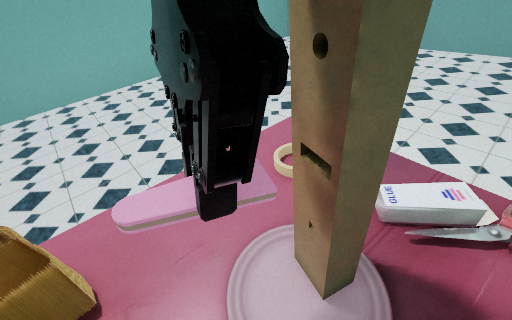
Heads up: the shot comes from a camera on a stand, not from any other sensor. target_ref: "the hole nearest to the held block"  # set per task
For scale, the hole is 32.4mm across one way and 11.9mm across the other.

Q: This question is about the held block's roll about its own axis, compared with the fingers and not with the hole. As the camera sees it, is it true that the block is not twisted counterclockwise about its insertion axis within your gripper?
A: Yes
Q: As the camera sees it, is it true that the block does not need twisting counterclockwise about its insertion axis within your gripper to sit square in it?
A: No
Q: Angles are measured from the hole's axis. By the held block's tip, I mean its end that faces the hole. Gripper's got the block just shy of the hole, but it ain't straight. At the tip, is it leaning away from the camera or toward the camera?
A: Away
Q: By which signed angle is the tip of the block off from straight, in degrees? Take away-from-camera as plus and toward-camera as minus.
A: +5.9°
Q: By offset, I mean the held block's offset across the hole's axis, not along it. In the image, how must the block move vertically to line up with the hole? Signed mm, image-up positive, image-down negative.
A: -2.2 mm
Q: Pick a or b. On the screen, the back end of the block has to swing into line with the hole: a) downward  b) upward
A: a
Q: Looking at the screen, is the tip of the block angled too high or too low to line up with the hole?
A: Too low
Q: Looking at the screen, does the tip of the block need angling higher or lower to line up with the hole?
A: Higher
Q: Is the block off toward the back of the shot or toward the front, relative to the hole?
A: Toward the front
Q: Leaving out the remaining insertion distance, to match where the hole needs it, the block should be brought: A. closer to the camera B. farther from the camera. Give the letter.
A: B
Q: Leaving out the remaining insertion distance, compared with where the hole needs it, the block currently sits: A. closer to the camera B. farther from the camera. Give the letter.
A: A
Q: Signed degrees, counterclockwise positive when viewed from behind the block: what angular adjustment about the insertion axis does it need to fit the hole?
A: +9.3
